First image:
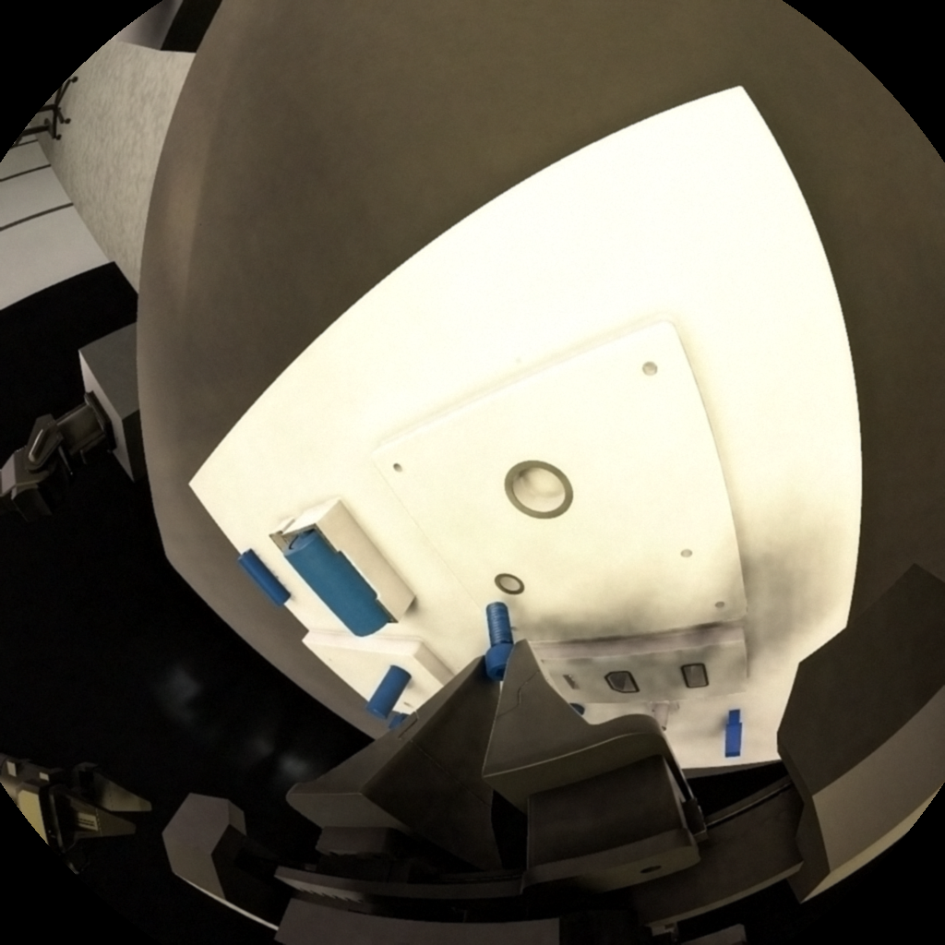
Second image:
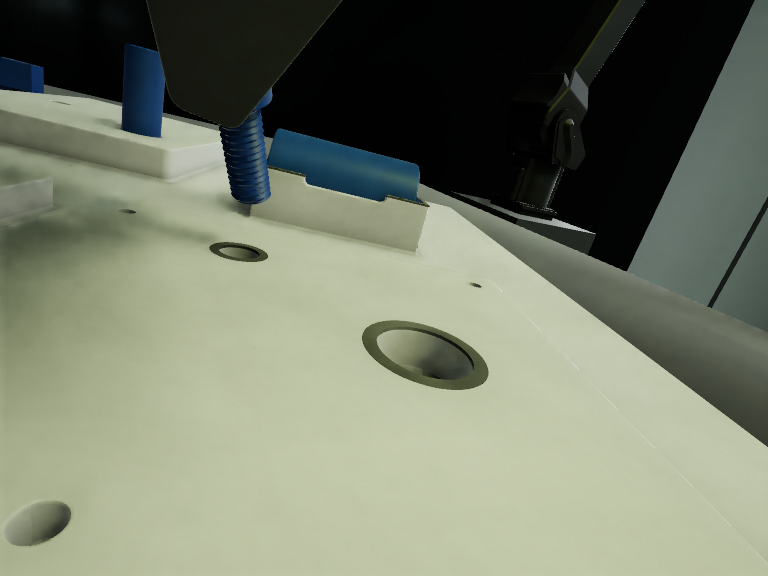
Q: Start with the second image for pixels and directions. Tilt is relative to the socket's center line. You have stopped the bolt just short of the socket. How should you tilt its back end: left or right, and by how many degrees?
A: Right, 14°

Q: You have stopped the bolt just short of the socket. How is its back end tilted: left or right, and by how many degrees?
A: Left, 14°

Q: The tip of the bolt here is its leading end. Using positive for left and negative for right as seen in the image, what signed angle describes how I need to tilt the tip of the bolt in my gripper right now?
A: 14°

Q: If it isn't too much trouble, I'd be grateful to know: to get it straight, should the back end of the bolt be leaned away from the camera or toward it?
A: Away

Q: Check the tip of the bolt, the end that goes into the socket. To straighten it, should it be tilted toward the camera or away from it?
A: Toward the camera

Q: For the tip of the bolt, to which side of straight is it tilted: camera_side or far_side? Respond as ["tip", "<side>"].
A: ["tip", "far_side"]

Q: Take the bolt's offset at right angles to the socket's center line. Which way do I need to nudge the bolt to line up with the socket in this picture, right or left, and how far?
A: Left, 0.8 mm

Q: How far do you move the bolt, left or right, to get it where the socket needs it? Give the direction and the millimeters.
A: 0.8 mm left
